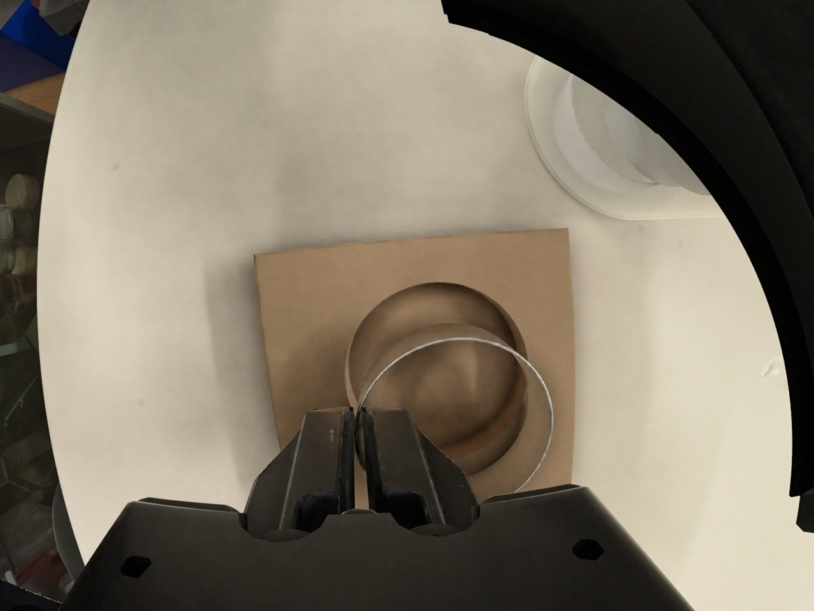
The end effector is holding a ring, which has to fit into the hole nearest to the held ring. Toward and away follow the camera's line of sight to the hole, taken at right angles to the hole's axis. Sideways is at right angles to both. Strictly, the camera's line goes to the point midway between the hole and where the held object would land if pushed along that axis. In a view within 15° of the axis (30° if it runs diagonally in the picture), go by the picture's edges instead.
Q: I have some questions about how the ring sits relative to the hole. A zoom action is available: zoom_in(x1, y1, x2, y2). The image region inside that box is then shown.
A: zoom_in(210, 201, 620, 611)
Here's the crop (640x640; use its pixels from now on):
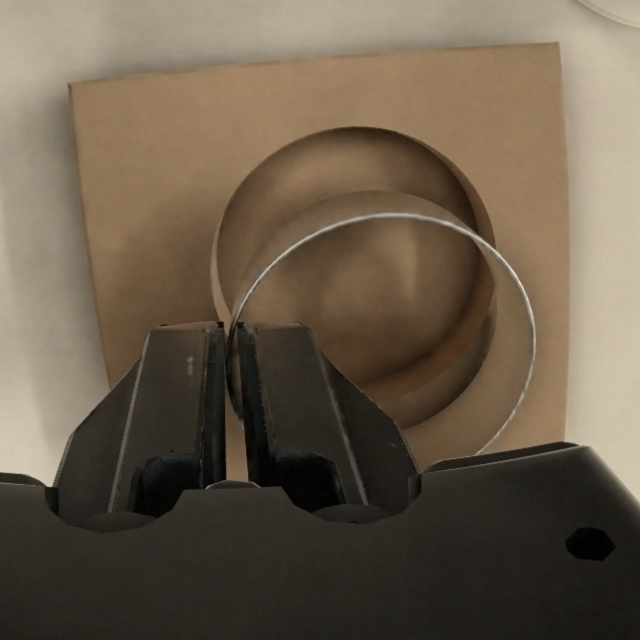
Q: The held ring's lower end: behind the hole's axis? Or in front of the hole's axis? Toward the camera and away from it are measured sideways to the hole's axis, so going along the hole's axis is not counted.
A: Behind
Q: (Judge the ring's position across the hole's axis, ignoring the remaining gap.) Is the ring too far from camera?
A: Yes
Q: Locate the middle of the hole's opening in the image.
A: (356,273)
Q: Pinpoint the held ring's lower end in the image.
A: (370,324)
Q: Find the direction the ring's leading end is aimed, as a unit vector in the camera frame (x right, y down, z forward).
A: [-0.05, -0.14, 0.99]
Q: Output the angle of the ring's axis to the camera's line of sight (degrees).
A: 23.8
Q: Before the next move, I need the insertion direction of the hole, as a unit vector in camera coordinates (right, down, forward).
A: [-0.03, -0.08, 1.00]
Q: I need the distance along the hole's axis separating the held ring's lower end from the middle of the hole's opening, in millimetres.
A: 1.6
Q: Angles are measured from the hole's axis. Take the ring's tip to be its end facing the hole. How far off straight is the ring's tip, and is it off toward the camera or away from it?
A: 3.4°, toward the camera
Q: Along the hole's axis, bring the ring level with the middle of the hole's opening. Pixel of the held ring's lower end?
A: (368,321)
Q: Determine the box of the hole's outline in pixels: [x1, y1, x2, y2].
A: [210, 127, 496, 404]
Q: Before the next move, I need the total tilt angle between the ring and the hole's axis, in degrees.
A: 3.4
